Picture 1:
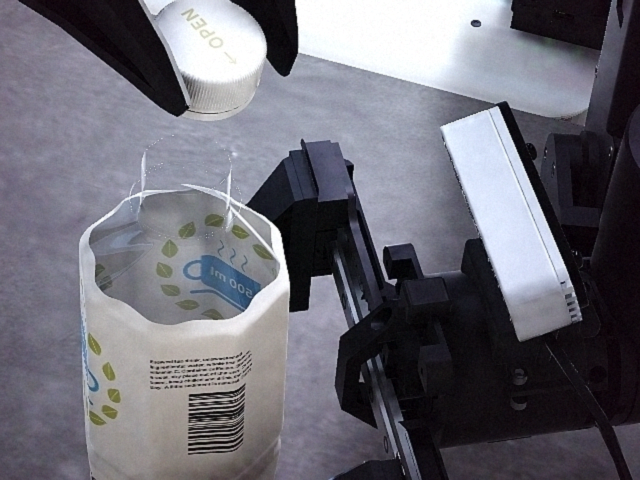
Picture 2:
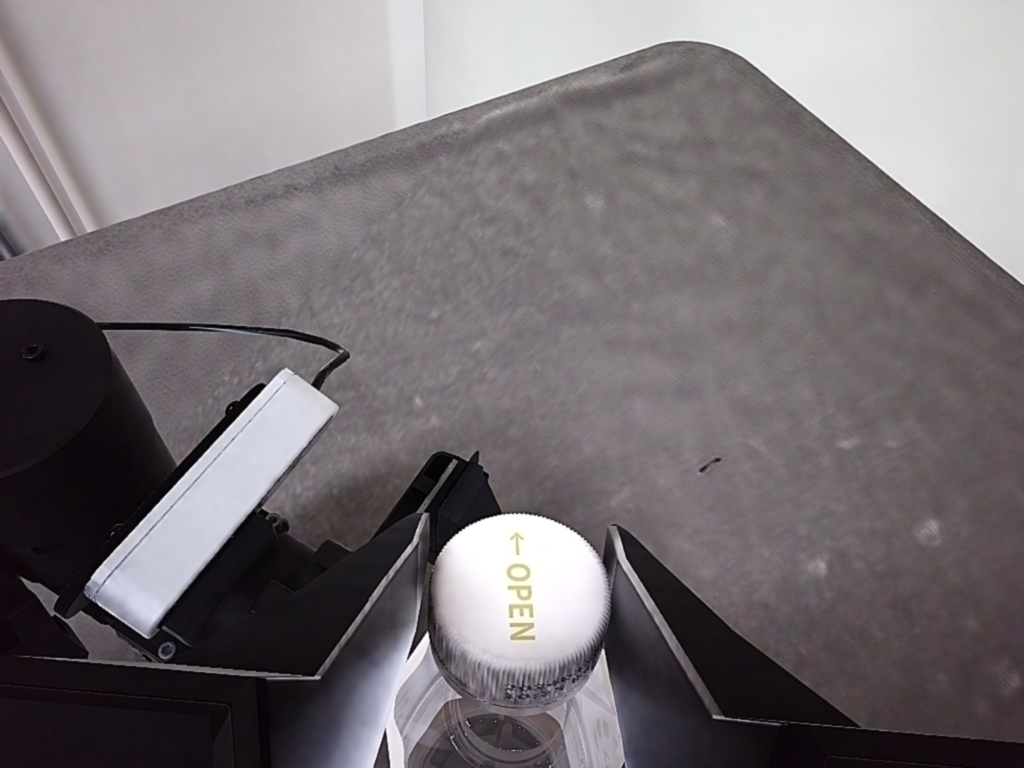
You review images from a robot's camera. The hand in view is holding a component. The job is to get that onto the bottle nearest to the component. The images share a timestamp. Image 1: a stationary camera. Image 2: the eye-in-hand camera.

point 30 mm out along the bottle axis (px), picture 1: [189, 78]
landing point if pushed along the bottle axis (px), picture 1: [196, 165]
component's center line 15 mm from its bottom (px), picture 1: [209, 38]
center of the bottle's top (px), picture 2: [515, 686]

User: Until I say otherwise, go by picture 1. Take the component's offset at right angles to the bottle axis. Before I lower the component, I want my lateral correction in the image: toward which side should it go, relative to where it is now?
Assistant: The left.

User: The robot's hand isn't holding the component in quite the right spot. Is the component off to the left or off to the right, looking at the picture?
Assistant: It's off to the right.
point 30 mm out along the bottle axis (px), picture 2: [524, 648]
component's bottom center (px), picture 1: [200, 75]
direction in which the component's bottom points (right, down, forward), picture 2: [-0.07, 0.74, 0.67]
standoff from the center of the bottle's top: 3.19 cm
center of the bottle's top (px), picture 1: [186, 163]
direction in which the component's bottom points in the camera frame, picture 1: [-0.22, 0.54, 0.81]

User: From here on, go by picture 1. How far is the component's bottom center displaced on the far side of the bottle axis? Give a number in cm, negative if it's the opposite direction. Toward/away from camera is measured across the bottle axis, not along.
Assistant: -0.06

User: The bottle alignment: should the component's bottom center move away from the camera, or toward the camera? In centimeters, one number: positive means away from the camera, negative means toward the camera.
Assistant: +0.06
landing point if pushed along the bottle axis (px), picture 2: [506, 675]

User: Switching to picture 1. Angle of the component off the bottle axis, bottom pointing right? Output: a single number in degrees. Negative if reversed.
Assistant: -8

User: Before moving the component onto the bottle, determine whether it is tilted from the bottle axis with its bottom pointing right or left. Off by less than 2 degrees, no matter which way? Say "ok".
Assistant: left

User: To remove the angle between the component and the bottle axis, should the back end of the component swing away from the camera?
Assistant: yes

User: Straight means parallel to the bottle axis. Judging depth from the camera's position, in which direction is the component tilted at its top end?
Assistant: Toward the camera's position
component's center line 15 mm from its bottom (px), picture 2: [521, 584]
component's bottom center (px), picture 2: [515, 631]

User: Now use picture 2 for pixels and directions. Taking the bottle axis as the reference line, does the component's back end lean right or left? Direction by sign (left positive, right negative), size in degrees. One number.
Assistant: -1
